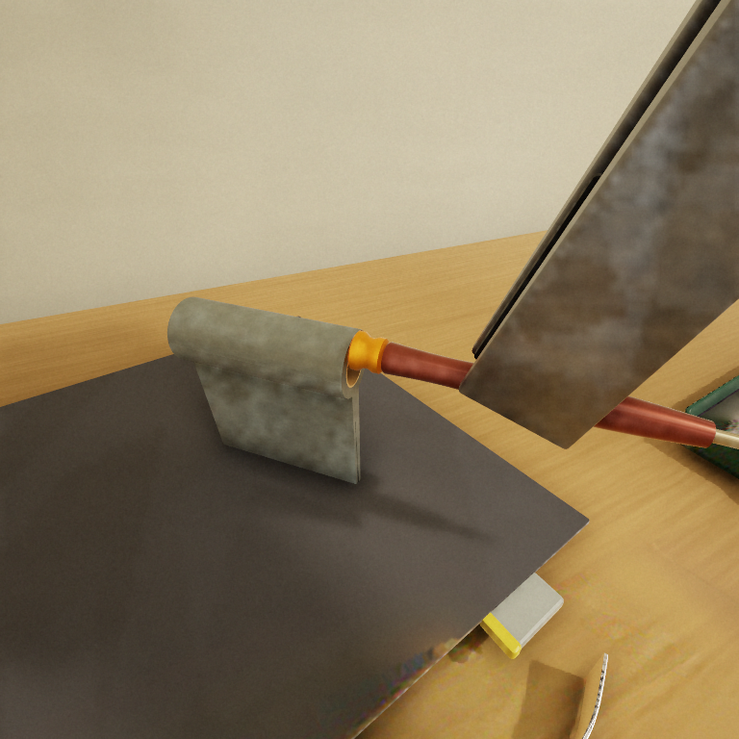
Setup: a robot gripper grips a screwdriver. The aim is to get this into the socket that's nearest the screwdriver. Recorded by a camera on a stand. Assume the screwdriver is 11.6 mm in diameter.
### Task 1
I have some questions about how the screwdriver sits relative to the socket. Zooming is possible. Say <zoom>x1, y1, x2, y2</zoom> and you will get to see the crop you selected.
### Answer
<zoom>330, 240, 510, 420</zoom>
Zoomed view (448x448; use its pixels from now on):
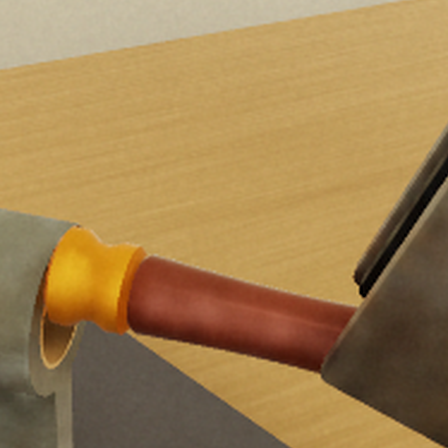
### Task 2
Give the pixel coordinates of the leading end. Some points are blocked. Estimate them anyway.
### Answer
(60, 273)
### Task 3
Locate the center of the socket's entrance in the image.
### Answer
(62, 311)
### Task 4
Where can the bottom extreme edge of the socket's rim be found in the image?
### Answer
(51, 364)
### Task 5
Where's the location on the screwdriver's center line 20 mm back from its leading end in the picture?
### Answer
(225, 313)
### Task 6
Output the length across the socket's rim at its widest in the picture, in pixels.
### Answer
108
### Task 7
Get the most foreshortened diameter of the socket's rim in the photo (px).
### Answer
33
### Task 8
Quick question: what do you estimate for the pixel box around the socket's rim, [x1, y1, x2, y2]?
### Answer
[42, 258, 82, 364]
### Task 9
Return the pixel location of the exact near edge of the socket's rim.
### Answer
(45, 308)
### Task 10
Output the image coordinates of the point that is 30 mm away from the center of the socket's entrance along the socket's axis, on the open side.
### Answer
(301, 363)
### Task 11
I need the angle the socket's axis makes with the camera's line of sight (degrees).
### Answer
72
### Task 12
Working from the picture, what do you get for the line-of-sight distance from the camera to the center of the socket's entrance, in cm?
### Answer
13.5 cm
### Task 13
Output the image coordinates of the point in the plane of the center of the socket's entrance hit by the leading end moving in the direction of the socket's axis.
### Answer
(49, 271)
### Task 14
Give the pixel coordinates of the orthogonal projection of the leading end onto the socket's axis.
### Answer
(73, 313)
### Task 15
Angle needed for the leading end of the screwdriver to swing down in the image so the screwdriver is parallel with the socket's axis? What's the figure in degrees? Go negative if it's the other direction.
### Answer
2
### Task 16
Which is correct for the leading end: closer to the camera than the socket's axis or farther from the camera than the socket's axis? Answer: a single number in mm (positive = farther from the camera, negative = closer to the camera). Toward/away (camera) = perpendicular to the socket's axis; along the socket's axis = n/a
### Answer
-8.1
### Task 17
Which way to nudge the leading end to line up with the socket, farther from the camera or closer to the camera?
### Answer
Farther
